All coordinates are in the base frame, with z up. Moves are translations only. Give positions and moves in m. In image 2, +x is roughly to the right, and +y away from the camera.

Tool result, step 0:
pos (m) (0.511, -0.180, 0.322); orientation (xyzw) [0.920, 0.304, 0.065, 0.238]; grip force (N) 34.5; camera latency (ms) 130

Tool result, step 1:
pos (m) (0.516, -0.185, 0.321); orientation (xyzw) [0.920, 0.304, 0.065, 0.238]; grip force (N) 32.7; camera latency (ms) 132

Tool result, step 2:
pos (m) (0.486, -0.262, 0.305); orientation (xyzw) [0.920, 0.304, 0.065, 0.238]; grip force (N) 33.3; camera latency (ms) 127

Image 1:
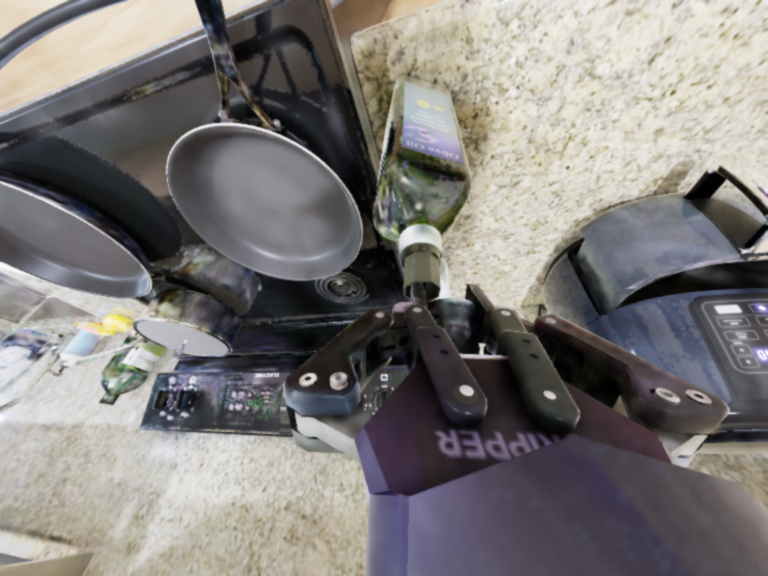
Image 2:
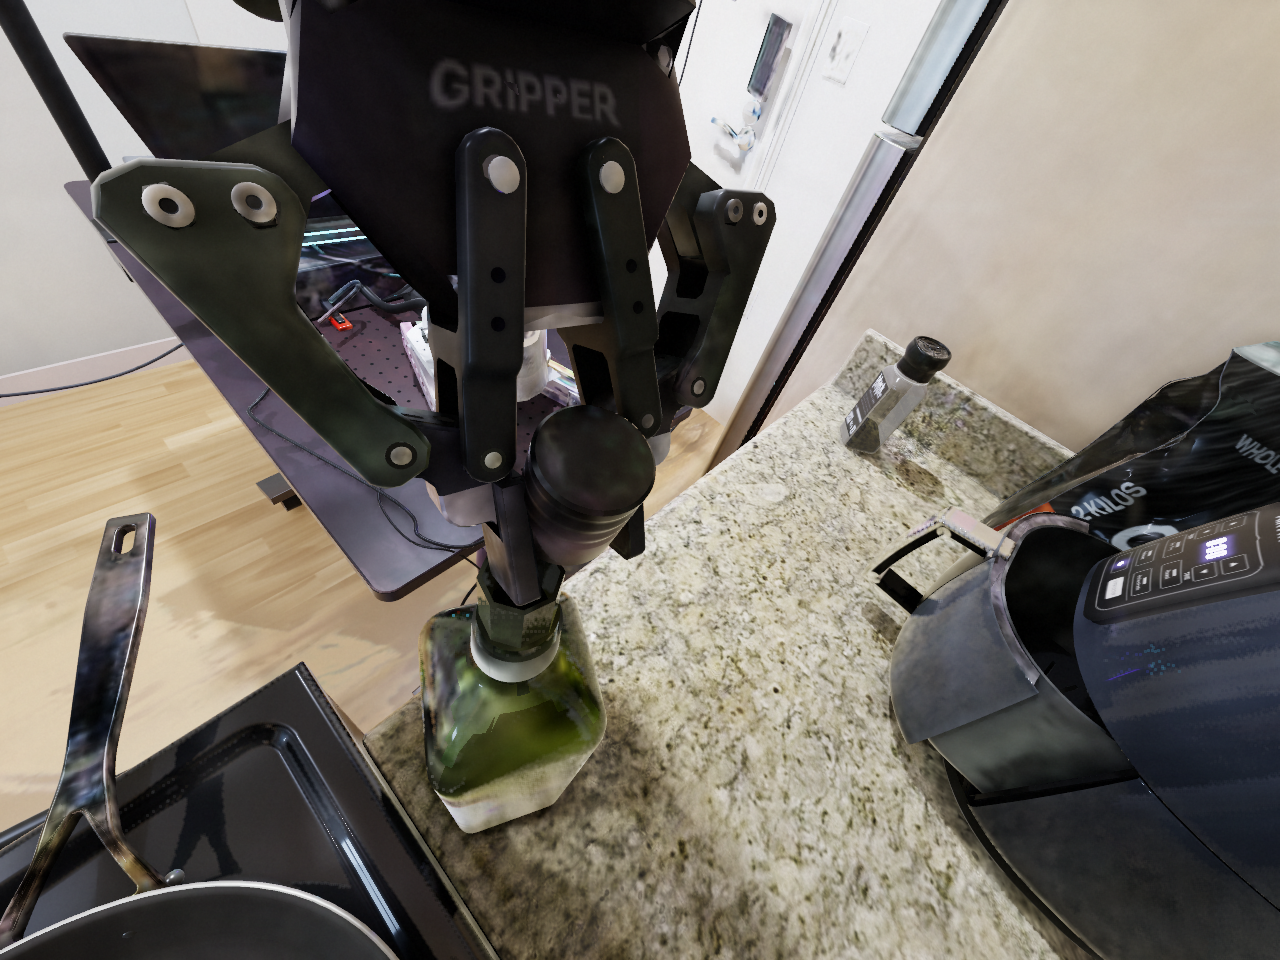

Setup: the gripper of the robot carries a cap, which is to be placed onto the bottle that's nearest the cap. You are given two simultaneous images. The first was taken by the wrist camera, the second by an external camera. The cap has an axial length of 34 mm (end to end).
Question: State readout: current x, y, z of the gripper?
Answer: (0.486, -0.262, 0.305)
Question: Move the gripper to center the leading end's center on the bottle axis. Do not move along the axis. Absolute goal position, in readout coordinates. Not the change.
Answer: (0.477, -0.275, 0.305)
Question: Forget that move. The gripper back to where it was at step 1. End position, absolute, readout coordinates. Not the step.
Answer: (0.516, -0.185, 0.321)
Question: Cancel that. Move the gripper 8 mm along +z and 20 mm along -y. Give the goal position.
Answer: (0.486, -0.282, 0.313)
